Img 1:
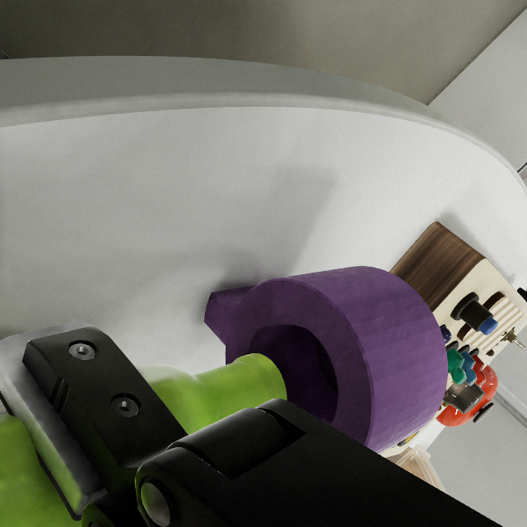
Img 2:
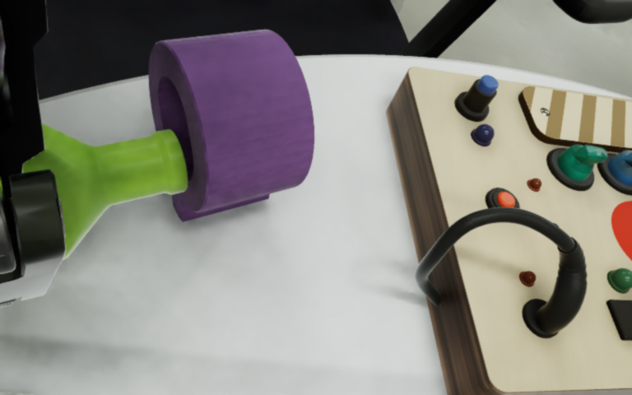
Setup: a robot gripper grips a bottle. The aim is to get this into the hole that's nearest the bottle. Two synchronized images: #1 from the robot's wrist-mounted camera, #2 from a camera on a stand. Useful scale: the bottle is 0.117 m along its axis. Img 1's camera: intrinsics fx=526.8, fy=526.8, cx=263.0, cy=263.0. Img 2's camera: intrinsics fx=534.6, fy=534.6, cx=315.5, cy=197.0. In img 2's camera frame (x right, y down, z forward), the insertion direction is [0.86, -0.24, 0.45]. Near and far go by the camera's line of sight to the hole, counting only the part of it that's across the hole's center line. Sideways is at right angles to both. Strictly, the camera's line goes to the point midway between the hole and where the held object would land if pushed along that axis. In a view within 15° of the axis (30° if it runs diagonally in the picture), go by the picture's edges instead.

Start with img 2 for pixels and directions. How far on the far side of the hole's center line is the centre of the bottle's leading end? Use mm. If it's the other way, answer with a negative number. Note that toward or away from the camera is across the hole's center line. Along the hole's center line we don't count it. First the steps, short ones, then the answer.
Img 2: leading end at [177, 160], hole at [175, 130]
Img 1: leading end at [262, 388], hole at [288, 379]
Let g be the gap along the axis, d the offset away from img 2's camera, and s the offset downward in img 2
s ≈ 9.9 mm
In img 2 it looks 1.4 mm out along the axis: 0.97 g + 0.25 d - 0.01 s = 1.4
In img 1 it looks 0.1 mm across the axis (down is positive): -0.99 d - 0.12 s = 0.1
Solving: g = 1.9 mm, d = -1.3 mm
Answer: -1.3
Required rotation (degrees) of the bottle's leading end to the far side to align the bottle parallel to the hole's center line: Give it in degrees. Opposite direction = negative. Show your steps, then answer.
If it were straight, the bottle would be seen about 76° from end-on
It's seen about 77° from end-on
Its rear end leans 77 - 76 = 1° to the far side, so its leading end points to the near side
Answer: 1
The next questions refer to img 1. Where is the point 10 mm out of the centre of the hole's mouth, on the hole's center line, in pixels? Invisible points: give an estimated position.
[262, 388]
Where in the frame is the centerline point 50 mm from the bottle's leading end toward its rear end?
[100, 442]
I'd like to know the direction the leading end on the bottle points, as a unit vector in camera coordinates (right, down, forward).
[0.73, -0.08, 0.68]
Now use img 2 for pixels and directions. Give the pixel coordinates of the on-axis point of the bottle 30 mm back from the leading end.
[81, 181]
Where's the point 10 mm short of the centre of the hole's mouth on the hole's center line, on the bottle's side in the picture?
[144, 135]
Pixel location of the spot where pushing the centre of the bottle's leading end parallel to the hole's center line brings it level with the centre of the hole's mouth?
[182, 159]
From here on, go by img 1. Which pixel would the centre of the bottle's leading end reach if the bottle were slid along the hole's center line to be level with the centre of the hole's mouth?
[266, 387]
